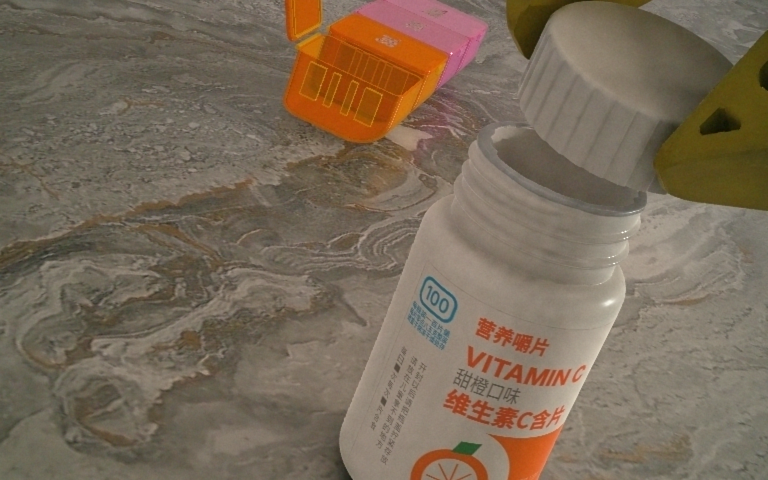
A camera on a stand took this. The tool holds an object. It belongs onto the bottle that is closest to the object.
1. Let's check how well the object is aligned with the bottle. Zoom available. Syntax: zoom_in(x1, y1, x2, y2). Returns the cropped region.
zoom_in(318, 0, 768, 450)
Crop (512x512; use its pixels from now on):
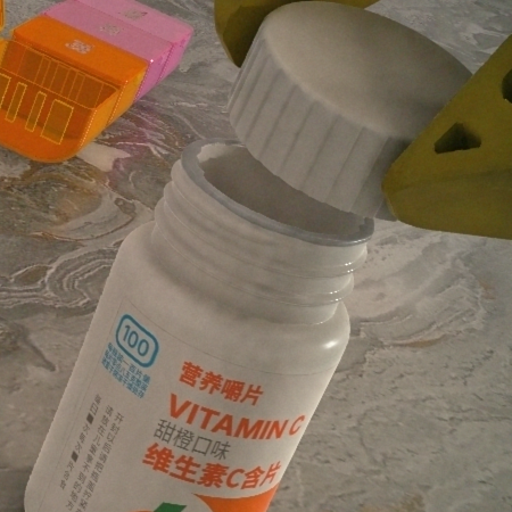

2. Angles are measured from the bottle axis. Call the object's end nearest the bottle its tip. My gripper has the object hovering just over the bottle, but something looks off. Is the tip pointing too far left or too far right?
Too far left.

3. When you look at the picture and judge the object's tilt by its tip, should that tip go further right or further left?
The tip should go further right.

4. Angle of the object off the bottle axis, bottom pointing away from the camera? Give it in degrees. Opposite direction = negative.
11

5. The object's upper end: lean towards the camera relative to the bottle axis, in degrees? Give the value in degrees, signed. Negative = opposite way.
11

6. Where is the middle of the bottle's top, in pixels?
x=280, y=187

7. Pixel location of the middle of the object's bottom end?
x=342, y=142

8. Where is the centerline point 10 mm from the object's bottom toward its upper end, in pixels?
x=366, y=94

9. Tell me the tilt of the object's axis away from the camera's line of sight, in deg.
62°

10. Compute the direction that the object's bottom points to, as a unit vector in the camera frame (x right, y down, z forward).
[-0.30, 0.74, 0.60]

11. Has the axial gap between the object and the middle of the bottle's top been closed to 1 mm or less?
no

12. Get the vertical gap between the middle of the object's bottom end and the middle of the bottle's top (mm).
11.1 mm

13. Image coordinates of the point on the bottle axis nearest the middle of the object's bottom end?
x=304, y=130

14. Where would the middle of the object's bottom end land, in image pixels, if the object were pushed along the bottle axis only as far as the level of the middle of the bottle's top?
x=316, y=199
